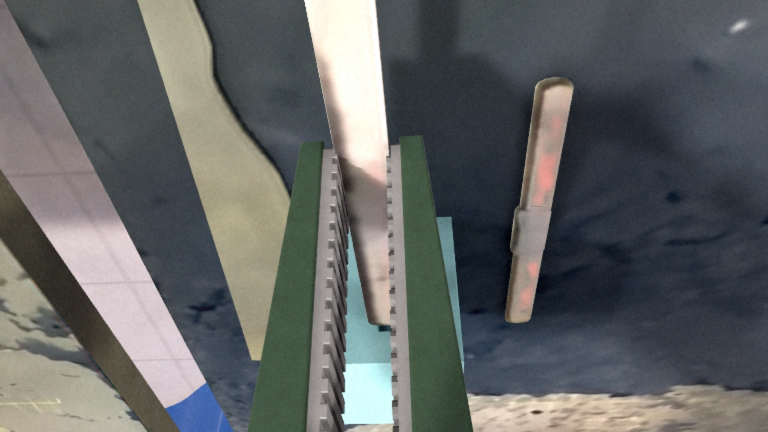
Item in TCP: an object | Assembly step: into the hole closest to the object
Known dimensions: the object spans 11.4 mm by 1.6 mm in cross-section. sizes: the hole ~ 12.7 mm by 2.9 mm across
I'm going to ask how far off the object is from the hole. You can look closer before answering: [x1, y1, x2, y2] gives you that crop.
[330, 240, 450, 360]
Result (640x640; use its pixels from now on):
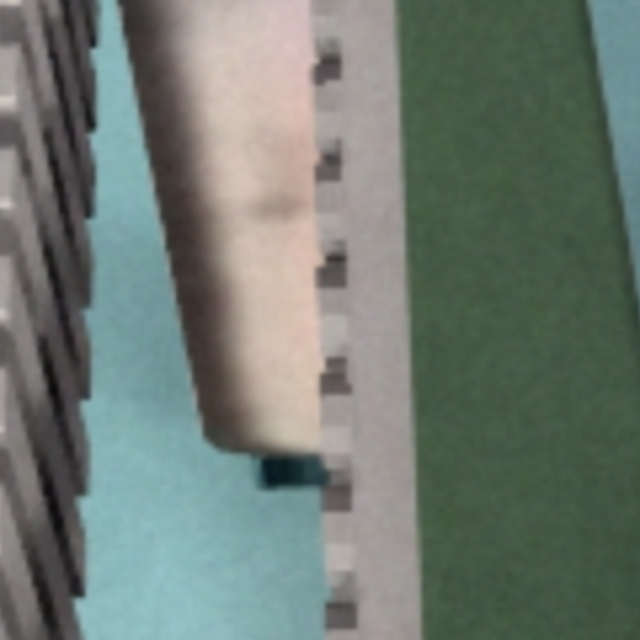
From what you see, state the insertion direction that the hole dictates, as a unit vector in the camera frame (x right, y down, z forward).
[0.06, 0.69, 0.72]
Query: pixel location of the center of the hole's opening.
(358, 466)
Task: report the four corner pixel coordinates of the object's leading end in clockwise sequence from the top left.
(221, 440), (382, 427), (384, 452), (222, 465)
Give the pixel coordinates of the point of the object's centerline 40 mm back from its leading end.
(250, 81)
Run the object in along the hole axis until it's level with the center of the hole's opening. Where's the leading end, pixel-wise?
(304, 463)
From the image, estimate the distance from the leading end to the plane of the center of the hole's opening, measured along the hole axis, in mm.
1.8 mm
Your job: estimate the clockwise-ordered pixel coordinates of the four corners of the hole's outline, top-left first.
(252, 448), (464, 443), (465, 483), (251, 489)
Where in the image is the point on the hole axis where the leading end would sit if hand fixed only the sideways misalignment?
(356, 448)
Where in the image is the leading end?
(302, 446)
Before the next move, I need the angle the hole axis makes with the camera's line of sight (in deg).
34°
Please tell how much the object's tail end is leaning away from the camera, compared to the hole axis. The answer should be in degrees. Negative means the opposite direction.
-8
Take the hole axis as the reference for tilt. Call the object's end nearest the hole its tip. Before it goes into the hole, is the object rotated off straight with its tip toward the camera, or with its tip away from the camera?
It's rotated with its tip away from the camera.
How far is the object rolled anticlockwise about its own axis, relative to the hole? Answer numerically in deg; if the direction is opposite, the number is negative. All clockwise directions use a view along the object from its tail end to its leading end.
3
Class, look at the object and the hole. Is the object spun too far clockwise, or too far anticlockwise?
anticlockwise
